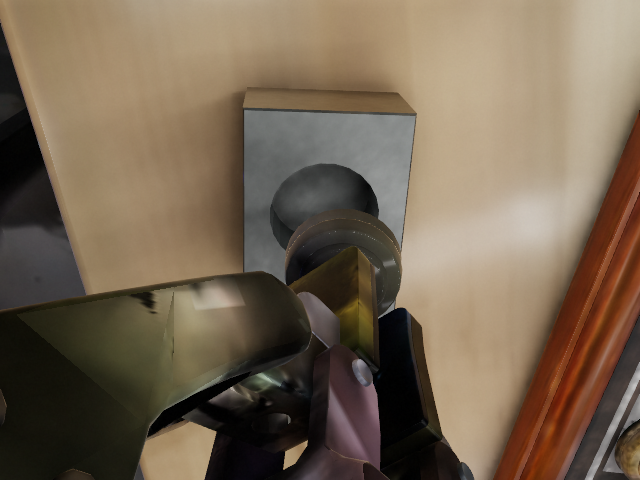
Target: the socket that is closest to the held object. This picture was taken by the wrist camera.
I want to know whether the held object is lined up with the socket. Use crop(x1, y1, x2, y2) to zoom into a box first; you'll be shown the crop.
crop(220, 100, 480, 360)
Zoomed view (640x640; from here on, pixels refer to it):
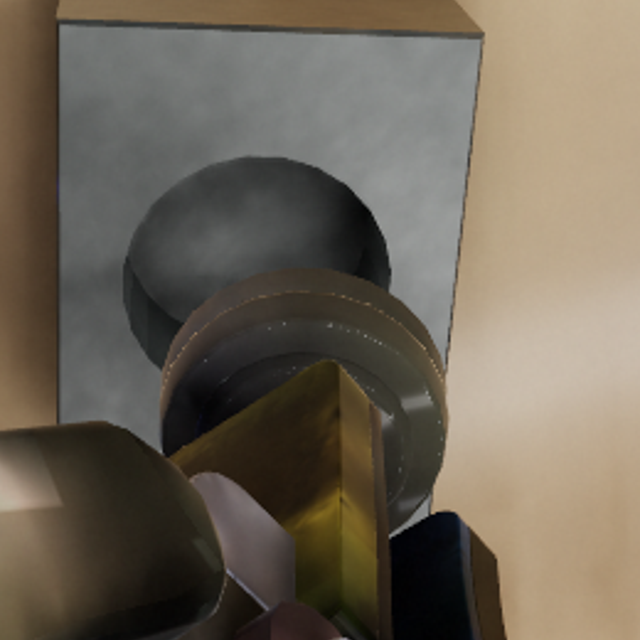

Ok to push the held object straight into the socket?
Not yet. Swing the held object's back end 6° right and 2° to the near side, pivoting on its leading end. Shift the held object 2.5 mm left and 4.4 mm to the near side. Then push it straight in.

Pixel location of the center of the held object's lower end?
(303, 397)

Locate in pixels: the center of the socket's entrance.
(257, 285)

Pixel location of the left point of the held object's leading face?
(163, 418)

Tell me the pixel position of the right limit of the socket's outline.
(389, 258)

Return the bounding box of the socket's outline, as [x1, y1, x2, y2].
[122, 156, 391, 405]

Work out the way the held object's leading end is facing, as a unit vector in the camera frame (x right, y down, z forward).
[0.03, -0.47, 0.88]

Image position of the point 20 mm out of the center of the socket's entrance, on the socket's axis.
(270, 354)

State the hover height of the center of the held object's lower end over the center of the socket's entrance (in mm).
23.0

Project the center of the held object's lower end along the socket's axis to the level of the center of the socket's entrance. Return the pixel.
(284, 313)
